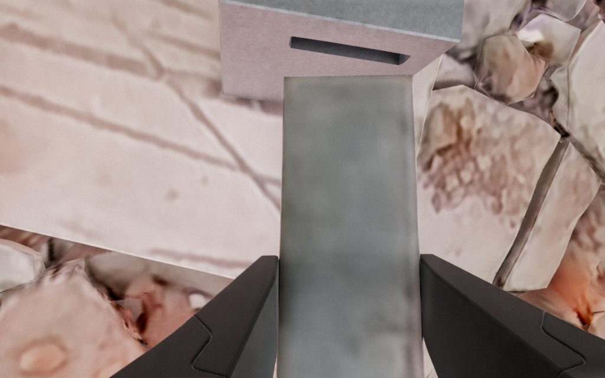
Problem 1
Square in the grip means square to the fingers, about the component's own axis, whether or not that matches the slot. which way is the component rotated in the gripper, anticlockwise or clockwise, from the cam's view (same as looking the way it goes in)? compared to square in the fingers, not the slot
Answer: anticlockwise
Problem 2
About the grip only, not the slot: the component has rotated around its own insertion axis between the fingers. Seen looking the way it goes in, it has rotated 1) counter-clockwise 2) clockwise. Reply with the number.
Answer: 1
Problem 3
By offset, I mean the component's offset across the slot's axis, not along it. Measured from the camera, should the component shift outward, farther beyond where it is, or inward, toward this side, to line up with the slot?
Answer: Outward
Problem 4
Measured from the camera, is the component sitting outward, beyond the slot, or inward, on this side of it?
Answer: Inward
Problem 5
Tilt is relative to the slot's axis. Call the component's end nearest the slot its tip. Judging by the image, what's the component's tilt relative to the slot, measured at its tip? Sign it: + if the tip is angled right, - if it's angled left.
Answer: -6°
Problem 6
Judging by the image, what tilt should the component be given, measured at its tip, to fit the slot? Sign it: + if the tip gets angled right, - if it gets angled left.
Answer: 6°
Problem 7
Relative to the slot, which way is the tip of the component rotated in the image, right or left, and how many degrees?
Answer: Left, 6 degrees
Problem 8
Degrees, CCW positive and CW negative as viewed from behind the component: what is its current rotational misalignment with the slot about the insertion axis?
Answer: 13°
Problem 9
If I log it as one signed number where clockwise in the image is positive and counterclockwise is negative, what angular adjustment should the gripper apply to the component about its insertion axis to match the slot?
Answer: 13°
